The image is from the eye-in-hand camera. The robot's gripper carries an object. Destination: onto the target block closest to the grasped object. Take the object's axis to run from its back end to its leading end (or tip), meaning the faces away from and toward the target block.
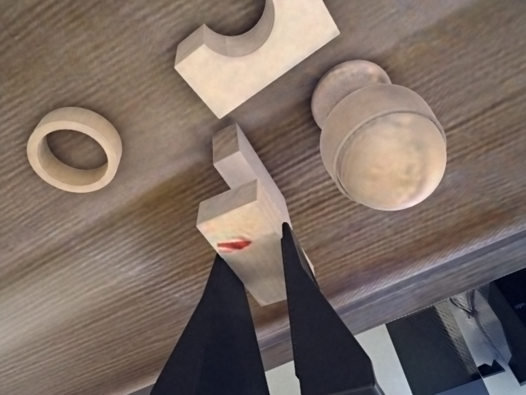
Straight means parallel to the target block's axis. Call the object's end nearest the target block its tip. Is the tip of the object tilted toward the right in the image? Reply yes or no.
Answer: yes

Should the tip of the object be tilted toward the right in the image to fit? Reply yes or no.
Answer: no

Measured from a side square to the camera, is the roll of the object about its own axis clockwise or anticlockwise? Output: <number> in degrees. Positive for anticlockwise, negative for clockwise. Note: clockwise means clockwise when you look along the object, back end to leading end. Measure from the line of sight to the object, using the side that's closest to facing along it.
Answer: +27

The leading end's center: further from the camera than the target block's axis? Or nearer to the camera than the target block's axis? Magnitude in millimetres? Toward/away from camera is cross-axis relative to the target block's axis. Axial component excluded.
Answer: 2 mm nearer

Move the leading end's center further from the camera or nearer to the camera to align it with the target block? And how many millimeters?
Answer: 2 mm further

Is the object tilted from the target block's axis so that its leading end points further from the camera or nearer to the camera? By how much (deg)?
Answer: 1° nearer

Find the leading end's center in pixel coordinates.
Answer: (259, 235)

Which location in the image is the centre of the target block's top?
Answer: (256, 200)

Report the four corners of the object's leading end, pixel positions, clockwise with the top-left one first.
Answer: (197, 201), (258, 177), (313, 266), (260, 282)

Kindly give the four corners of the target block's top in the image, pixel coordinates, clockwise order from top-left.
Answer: (212, 165), (240, 150), (293, 231), (268, 242)

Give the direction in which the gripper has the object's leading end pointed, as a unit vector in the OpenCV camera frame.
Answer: [0.00, -0.64, 0.77]

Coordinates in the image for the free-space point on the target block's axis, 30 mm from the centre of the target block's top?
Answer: (261, 241)

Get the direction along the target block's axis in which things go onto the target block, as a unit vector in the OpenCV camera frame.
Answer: [-0.10, -0.61, 0.78]

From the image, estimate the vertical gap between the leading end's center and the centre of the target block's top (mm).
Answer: 28

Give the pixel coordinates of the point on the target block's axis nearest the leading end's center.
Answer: (261, 238)

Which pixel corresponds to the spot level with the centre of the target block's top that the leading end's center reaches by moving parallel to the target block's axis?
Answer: (254, 198)

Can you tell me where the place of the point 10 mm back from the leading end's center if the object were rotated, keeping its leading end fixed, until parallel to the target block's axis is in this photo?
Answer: (261, 251)
